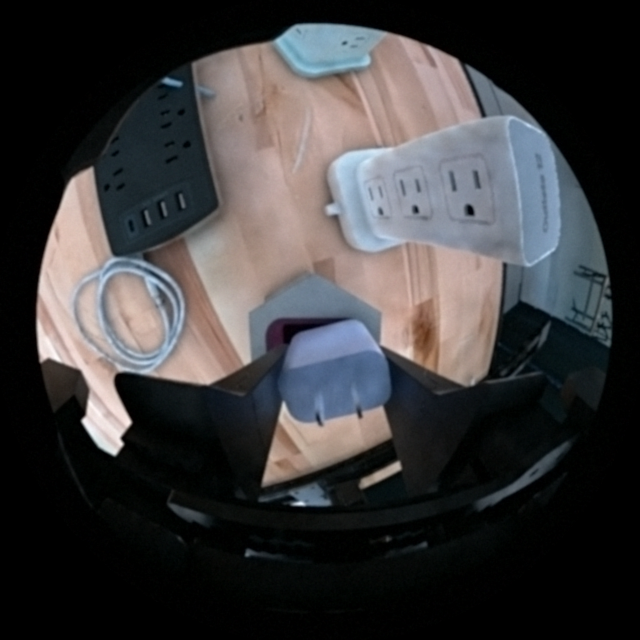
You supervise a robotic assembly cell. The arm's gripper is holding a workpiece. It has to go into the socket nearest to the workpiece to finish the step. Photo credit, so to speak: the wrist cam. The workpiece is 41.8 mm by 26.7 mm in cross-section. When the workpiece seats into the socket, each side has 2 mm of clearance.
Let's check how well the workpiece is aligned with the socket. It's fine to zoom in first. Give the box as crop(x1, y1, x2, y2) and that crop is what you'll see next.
crop(250, 250, 430, 430)
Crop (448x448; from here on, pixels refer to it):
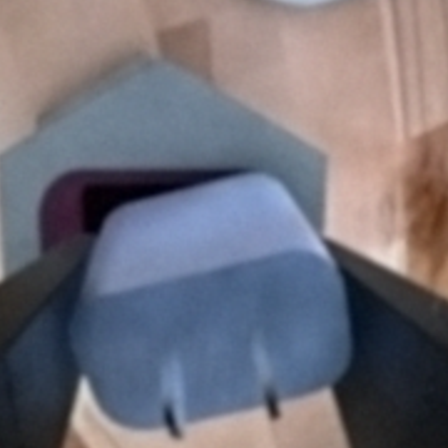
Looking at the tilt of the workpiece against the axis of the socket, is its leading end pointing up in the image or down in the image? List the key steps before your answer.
Leading end at (201, 245)
50 mm back along its center line: (218, 378)
If it were straight, that would be at (220, 339)
The difference has a component of 39.7 px down in the image
At about 6.47 px/mm, that's 39.7 / 6.47 = 6.1 mm
Its rear end leans asin(6.1 / 50) = 7° that way, so its leading end points up in the image
=> Up
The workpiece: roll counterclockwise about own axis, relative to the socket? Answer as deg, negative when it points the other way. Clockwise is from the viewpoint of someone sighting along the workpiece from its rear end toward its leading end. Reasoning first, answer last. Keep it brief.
Across its leading end, its midline runs from (110, 267) to (293, 221)
Matched to the socket, that would run from (106, 245) to (294, 244)
So it's rolled about 15° counterclockwise
=> 15
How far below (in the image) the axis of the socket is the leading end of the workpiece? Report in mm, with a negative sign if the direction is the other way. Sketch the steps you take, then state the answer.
Leading end at (201, 245), socket at (161, 251)
Gap along the axis ≈ 2.1 mm
Pushed straight in, it lands at (201, 243)
Its miss has a component of 8.2 px up in the image
Scale that way ≈ 4.31 px/mm
Offset = 8.2 / 4.31 = 1.9 mm
=> -1.9
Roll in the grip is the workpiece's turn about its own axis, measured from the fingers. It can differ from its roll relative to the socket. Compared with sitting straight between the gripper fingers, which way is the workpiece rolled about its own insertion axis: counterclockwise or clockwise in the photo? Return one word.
counterclockwise
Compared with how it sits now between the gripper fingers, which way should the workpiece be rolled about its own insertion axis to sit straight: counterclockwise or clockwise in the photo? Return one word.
clockwise
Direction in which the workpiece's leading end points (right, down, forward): [0.00, -0.25, 0.97]
